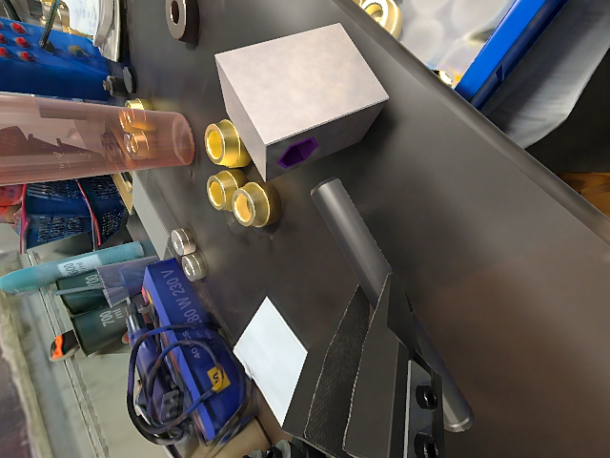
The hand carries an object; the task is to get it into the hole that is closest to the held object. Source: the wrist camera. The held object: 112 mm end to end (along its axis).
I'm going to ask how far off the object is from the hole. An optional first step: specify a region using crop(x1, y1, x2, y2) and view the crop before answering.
crop(190, 100, 410, 320)
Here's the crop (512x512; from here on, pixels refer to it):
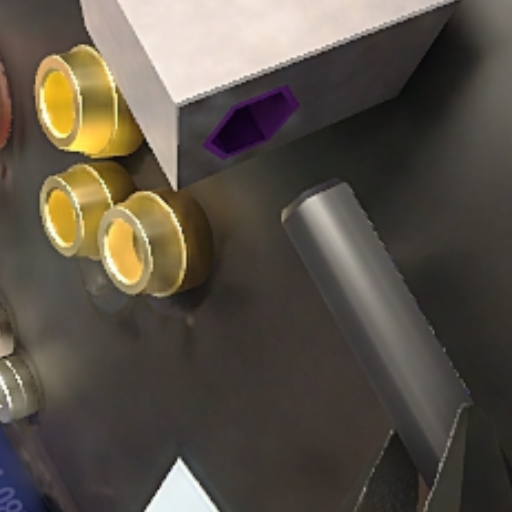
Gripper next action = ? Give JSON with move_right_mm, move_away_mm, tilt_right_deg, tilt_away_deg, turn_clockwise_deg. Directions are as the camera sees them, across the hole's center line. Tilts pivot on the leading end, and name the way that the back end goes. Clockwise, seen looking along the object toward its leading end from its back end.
{"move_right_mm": -3.2, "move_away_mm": 0.0, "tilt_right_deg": 1, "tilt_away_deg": 1, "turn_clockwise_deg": 0}
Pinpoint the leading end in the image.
[312, 197]
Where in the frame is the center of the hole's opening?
[252, 125]
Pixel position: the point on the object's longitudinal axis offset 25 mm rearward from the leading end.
[373, 305]
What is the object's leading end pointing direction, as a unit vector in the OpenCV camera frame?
[-0.47, -0.87, 0.14]
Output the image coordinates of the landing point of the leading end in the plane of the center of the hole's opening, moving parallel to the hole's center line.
[265, 116]
